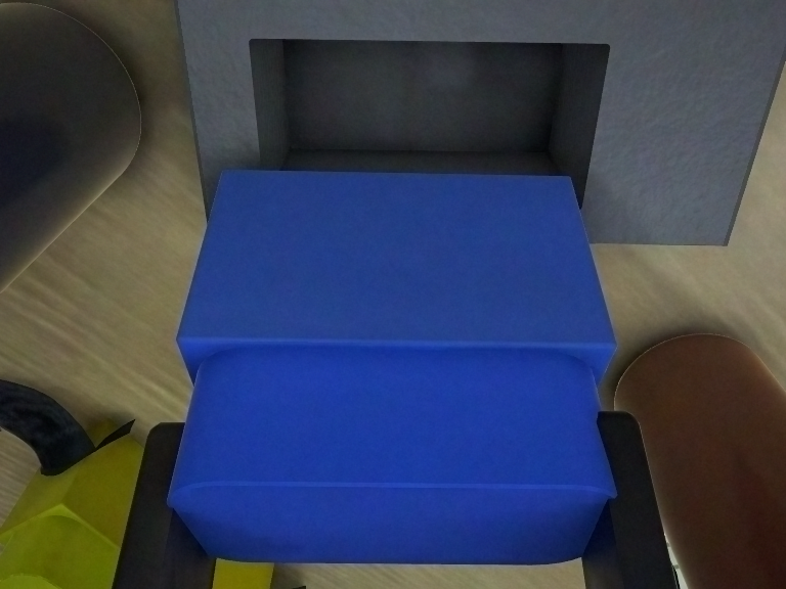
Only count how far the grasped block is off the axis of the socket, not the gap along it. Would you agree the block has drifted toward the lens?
No

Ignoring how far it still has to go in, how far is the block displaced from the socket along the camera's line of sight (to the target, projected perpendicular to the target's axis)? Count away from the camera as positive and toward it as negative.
+19.0 mm

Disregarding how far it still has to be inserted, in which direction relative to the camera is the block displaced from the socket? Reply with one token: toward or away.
away

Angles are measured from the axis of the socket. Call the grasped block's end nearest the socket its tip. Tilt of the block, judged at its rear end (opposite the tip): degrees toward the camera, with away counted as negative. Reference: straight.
-17.6°

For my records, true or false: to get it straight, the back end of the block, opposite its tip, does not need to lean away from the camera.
True

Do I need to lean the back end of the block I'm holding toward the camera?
Yes.

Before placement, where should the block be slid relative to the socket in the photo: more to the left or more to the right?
It should be slid more to the right.
